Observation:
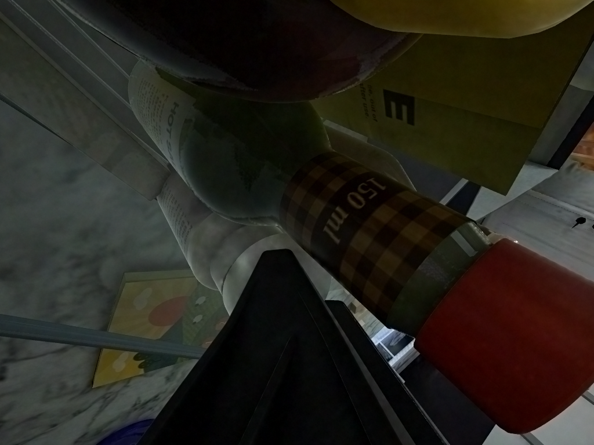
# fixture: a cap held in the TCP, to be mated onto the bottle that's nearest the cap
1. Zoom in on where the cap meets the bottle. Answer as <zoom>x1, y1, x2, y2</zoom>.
<zoom>210, 230, 350, 370</zoom>
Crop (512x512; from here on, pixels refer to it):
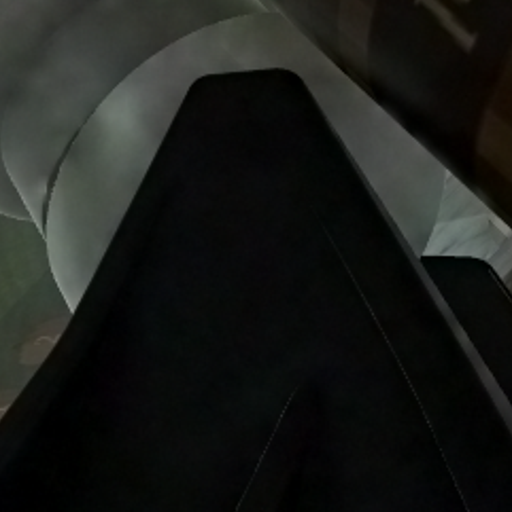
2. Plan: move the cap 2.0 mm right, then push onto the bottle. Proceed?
Not yet. That move goes the wrong way. Swing the cap's tail end 9° to the far side, pivoting on its leading end. Shift the cap 2.0 mm left. Then slide it straight on.
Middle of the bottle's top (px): (195, 162)
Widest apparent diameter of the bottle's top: 327 px
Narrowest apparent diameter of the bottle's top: 187 px
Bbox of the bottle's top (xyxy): [44, 32, 324, 282]
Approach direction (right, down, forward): [-0.57, -0.52, 0.64]
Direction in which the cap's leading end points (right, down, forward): [-0.53, -0.40, 0.75]
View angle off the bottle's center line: 54°
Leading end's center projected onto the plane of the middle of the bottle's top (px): (208, 153)
